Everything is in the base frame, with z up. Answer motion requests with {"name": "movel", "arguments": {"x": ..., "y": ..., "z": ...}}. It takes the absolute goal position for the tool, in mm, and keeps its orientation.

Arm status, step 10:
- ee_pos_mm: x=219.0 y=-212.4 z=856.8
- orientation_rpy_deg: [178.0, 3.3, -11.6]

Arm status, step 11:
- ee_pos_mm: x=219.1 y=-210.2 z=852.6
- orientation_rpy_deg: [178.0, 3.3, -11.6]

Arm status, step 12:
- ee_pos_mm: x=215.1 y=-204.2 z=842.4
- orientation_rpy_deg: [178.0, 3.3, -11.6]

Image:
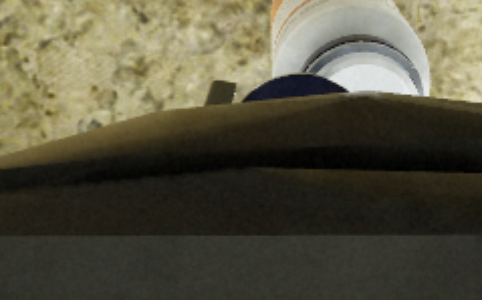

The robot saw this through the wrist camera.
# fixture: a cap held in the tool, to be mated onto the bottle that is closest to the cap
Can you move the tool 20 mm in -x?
{"name": "movel", "arguments": {"x": 195.1, "y": -204.2, "z": 842.4}}
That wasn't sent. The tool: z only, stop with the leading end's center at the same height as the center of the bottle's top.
{"name": "movel", "arguments": {"x": 215.1, "y": -204.2, "z": 826.0}}
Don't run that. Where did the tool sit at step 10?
x=219.0 y=-212.4 z=856.8
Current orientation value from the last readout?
[178.0, 3.3, -11.6]
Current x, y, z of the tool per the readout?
x=215.1 y=-204.2 z=842.4
